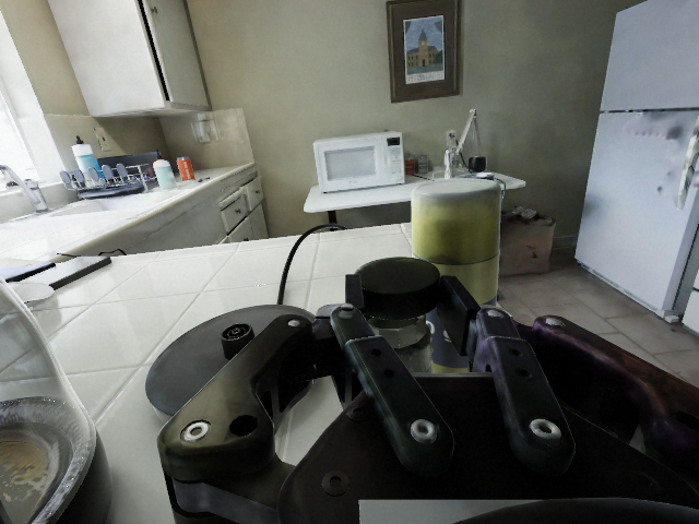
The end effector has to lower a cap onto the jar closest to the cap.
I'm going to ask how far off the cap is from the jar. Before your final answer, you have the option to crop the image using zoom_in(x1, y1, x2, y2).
zoom_in(340, 240, 490, 390)
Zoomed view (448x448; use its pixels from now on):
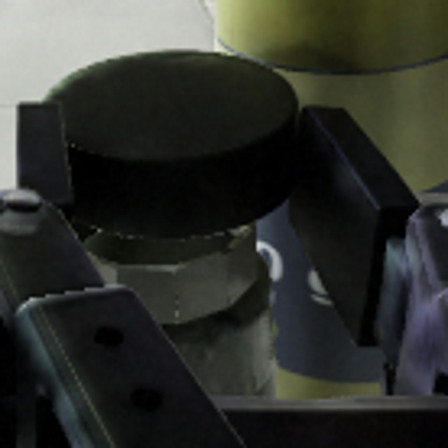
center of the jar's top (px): (155,212)
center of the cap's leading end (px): (169,172)
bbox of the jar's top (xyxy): [55, 164, 256, 270]
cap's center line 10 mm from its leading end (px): (166,121)
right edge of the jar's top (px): (259,207)
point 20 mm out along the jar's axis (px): (148,117)
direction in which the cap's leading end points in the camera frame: [0.12, 0.91, 0.40]
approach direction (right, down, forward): [0.11, 0.92, 0.38]
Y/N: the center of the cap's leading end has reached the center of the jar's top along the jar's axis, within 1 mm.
no
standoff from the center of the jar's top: 1.33 cm
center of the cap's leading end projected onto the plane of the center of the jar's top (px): (173,237)
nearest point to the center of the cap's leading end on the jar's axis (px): (150,150)
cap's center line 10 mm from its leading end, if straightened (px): (166,121)
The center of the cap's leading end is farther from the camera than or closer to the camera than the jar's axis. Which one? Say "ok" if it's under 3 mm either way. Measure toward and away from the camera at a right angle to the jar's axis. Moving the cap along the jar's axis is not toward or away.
closer
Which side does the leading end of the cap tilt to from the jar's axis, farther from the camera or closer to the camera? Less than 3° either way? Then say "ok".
ok
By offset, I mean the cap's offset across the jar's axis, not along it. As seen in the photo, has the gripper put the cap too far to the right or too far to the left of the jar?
It has put it too far to the right.
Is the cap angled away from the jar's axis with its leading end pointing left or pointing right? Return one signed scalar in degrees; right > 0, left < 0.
0
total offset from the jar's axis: 0.92 cm
